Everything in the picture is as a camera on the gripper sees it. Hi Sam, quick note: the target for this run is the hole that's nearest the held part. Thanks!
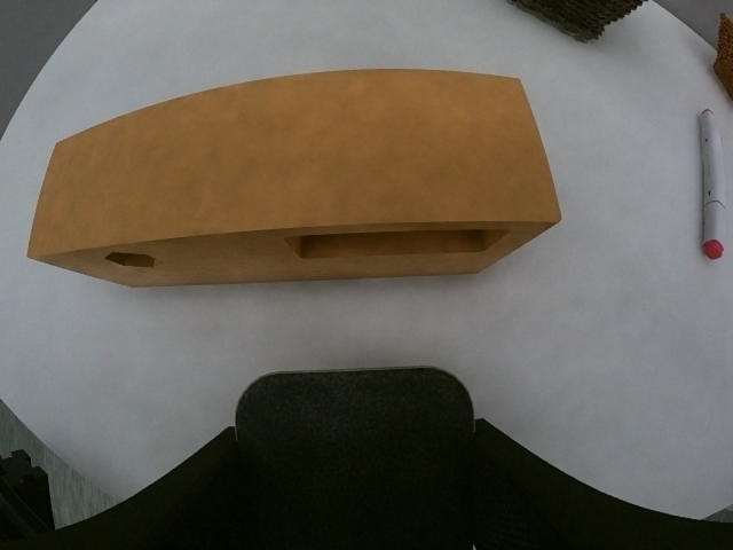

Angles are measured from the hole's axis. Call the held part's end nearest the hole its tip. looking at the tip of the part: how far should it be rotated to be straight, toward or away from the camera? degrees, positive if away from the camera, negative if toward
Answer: -4°
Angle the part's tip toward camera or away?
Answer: toward
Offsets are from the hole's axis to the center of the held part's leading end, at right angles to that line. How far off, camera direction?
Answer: 3 mm too close to the camera.
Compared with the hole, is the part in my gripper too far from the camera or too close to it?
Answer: It's too close to the camera.
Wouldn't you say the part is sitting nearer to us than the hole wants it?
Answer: Yes
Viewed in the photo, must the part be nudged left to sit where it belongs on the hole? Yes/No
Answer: No
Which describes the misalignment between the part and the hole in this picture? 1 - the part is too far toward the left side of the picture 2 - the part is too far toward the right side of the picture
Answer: 1
